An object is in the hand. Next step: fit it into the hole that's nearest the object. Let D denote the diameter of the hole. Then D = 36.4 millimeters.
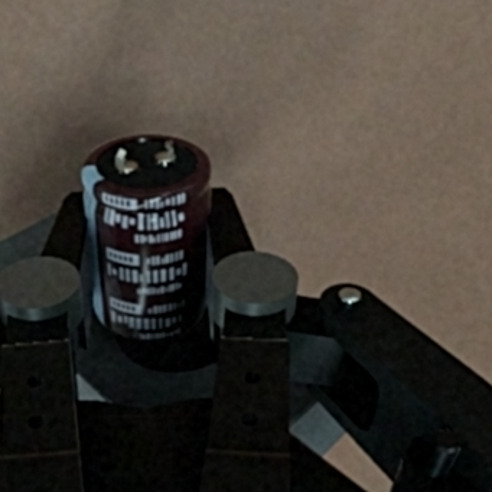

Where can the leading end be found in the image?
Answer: [150, 303]
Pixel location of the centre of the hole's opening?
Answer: [180, 323]
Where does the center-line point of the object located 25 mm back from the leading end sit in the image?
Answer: [148, 232]
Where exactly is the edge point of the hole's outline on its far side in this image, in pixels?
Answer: [172, 282]
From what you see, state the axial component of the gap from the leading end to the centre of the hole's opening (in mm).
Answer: 4.8
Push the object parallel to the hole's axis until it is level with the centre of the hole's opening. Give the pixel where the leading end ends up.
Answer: [152, 315]
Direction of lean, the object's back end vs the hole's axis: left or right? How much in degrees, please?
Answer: 6 deg right
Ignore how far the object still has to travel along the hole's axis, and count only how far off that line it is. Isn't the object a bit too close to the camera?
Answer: No
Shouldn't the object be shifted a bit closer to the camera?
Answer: Yes
